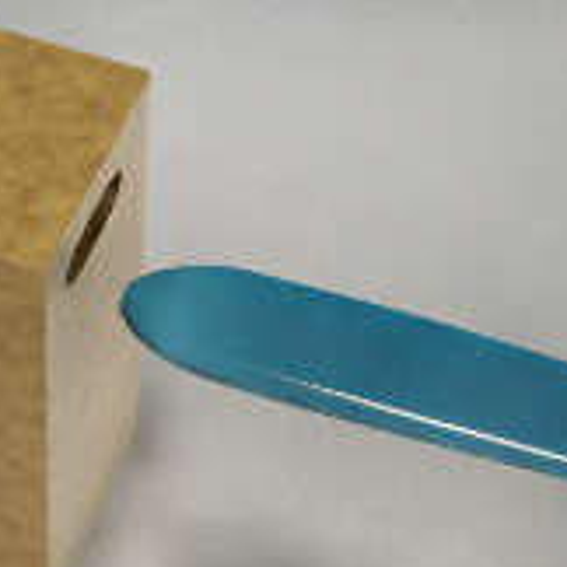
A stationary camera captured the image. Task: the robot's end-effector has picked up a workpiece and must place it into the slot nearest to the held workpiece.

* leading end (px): (125, 296)
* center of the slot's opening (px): (94, 227)
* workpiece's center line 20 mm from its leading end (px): (349, 357)
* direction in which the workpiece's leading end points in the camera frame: [-0.96, -0.27, 0.04]
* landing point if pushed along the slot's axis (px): (86, 284)
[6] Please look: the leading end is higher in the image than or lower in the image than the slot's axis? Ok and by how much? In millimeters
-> lower, 4.9 mm
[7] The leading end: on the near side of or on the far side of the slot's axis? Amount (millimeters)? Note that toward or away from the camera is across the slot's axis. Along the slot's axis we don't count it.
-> far side, 2.2 mm
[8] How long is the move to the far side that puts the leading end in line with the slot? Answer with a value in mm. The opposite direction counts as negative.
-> -2.2
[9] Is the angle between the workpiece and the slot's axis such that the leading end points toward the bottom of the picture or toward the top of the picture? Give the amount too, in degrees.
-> 0°
